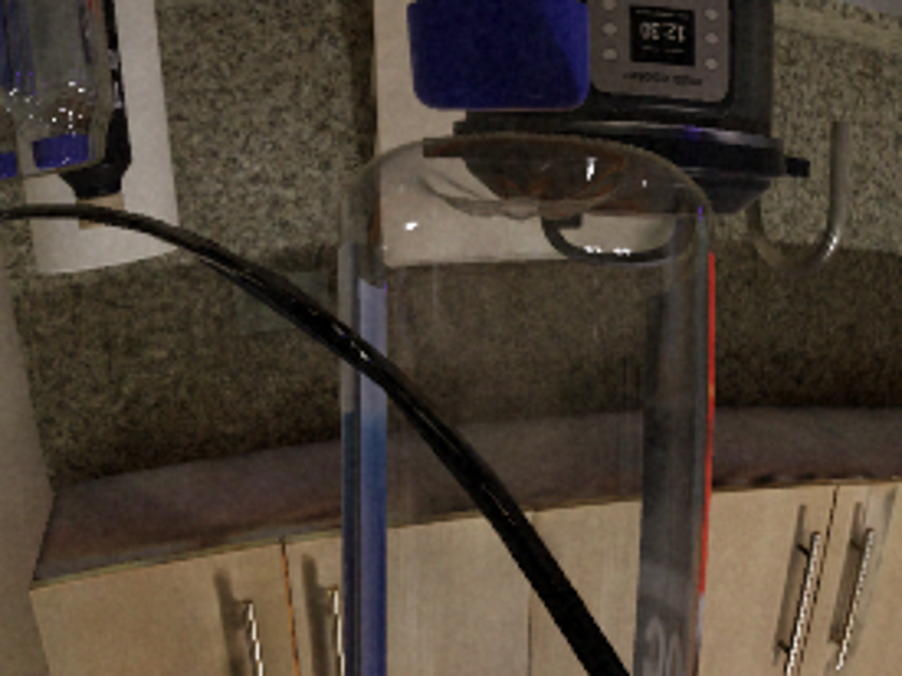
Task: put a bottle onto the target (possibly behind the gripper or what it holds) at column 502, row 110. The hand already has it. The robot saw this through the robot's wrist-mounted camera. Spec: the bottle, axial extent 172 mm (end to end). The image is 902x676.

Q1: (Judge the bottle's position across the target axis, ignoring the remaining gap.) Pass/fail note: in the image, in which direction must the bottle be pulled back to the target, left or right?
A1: Left

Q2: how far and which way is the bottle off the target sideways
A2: 3 mm right

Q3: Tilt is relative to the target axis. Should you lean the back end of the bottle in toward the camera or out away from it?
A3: away

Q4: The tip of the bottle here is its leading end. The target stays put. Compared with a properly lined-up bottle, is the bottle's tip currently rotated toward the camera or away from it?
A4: The tip is rotated 20° away from the camera.
